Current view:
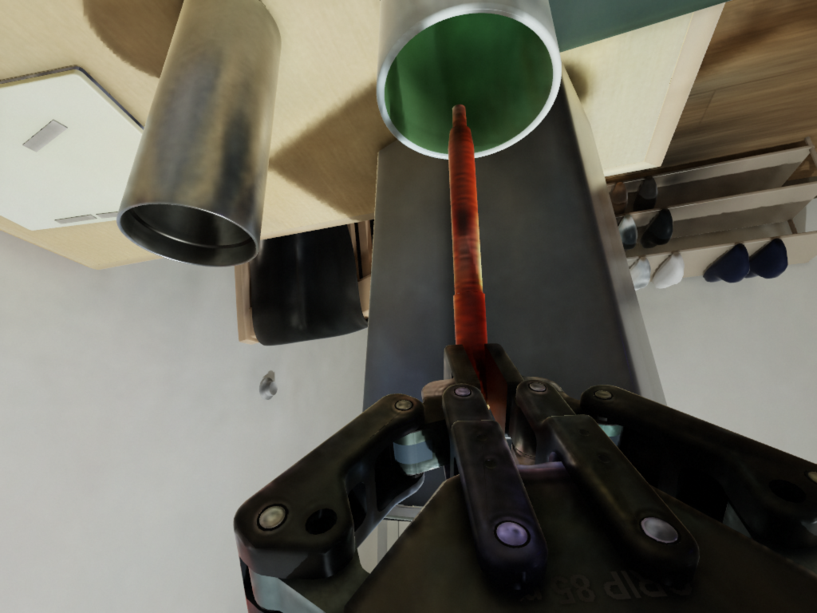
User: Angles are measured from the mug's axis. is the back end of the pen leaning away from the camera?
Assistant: yes
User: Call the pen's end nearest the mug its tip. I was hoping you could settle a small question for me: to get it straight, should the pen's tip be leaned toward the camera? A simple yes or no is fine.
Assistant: No
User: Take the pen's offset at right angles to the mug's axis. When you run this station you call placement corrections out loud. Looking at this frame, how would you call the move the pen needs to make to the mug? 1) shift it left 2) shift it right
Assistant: 2
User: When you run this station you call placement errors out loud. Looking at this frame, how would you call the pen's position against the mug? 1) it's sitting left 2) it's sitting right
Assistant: 1
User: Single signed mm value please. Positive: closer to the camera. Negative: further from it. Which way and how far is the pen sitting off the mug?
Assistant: -3.8
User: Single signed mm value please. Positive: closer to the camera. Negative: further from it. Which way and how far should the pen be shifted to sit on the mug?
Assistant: 3.8
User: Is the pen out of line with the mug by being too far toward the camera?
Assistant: No
